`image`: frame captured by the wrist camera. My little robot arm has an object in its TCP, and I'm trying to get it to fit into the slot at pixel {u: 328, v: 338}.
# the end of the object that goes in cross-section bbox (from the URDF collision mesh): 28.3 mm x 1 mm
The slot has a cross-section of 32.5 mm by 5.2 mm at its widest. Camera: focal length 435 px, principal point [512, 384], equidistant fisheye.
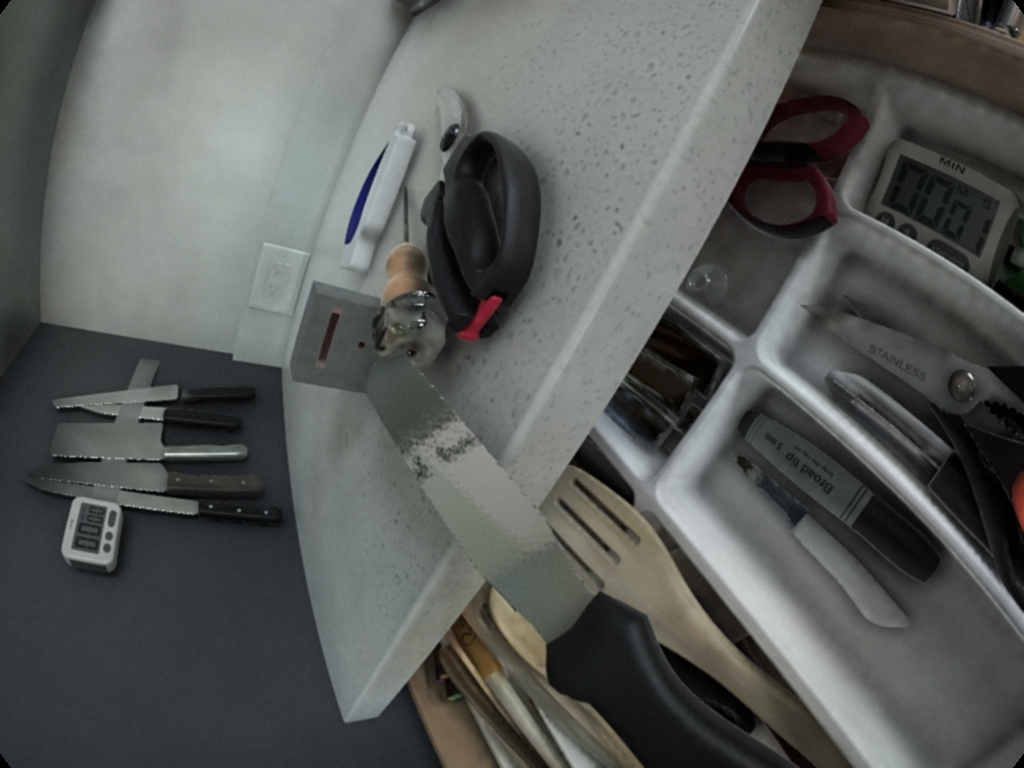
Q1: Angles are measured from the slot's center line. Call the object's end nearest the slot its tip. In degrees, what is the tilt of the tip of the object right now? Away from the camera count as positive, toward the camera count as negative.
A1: -7°
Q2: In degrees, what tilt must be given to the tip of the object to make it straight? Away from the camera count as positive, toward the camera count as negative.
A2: +7°
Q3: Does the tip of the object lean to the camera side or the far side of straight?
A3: It leans to the camera side, by 7°.
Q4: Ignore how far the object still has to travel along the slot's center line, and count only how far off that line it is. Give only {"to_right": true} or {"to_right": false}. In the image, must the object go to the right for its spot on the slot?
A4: {"to_right": false}
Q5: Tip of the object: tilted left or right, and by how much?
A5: Left by 4°
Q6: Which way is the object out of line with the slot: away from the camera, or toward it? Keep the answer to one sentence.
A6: It is out of line toward the camera.
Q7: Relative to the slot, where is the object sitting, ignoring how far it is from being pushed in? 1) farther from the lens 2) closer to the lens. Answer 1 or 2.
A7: 2
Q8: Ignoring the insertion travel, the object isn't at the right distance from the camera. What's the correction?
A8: Move it farther from the camera.
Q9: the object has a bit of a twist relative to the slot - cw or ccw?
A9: cw
